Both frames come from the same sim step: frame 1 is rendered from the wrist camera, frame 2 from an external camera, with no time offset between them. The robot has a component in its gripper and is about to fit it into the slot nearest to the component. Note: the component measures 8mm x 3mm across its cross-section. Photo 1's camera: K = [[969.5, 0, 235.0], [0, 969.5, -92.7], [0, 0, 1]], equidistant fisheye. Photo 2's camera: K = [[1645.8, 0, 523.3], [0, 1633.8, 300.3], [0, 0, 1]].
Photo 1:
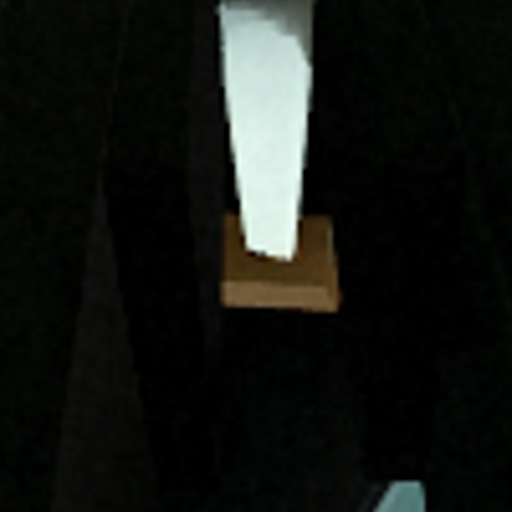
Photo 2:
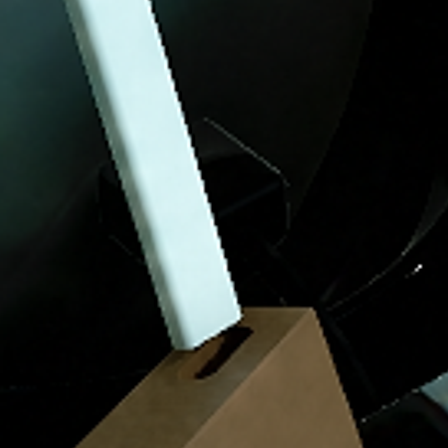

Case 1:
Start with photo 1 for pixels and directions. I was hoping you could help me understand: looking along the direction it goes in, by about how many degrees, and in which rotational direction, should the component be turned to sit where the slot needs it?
11° counterclockwise
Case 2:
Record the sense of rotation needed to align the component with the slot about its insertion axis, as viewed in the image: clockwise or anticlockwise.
anticlockwise
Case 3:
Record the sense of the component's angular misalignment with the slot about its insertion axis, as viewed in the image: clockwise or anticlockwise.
clockwise
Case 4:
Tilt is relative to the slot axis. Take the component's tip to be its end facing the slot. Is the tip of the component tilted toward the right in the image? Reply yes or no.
no
